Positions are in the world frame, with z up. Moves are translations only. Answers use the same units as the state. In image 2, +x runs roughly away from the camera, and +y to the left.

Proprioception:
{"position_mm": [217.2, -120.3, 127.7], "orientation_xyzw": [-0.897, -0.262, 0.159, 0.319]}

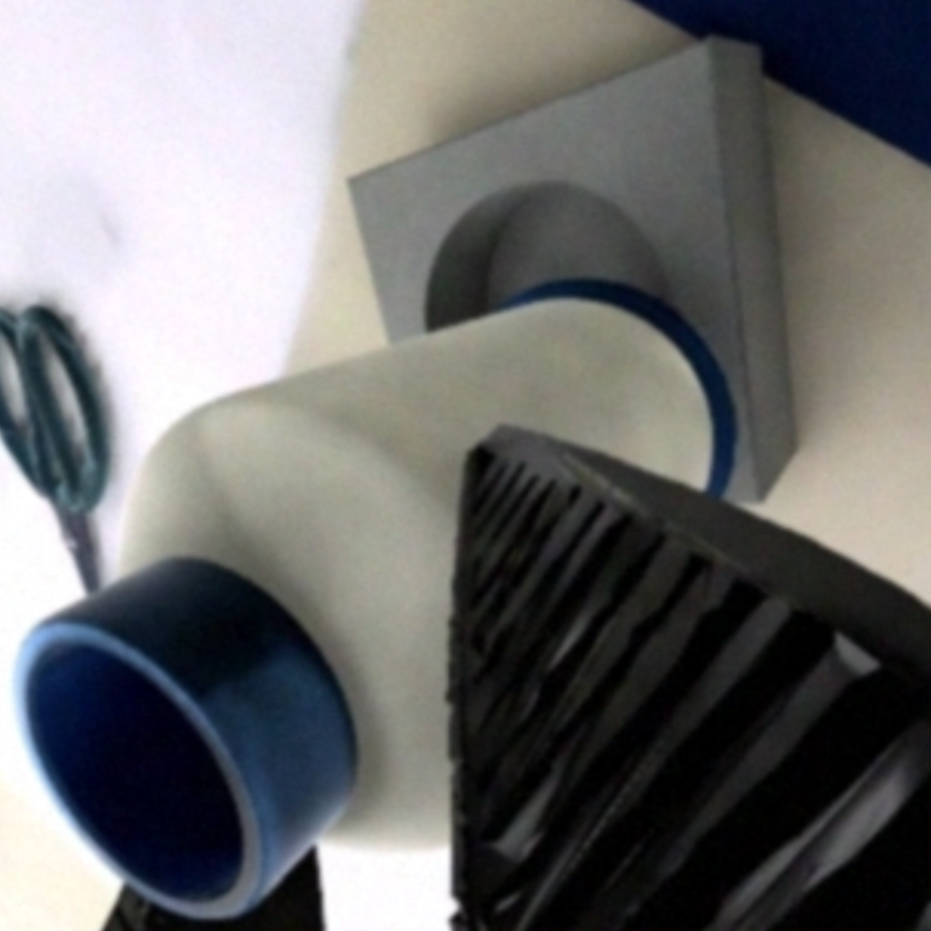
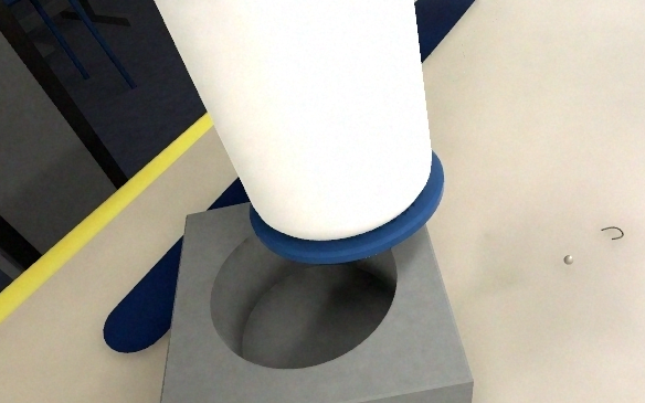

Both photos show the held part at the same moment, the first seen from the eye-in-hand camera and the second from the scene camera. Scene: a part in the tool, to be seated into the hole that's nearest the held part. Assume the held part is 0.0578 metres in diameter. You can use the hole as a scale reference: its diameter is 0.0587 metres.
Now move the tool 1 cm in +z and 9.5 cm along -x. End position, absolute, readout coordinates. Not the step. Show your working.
Now at [217.2, -120.3, 127.7]
Move by [-95.0, 0.0, 10.0]
x: 217.2 - 95.0 = 122.2
y: -120.3 + 0.0 = -120.3
z: 127.7 + 10.0 = 137.7
Final answer: [122.2, -120.3, 137.7]

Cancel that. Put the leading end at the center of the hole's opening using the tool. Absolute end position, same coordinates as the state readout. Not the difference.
[202.5, -101.6, 109.1]
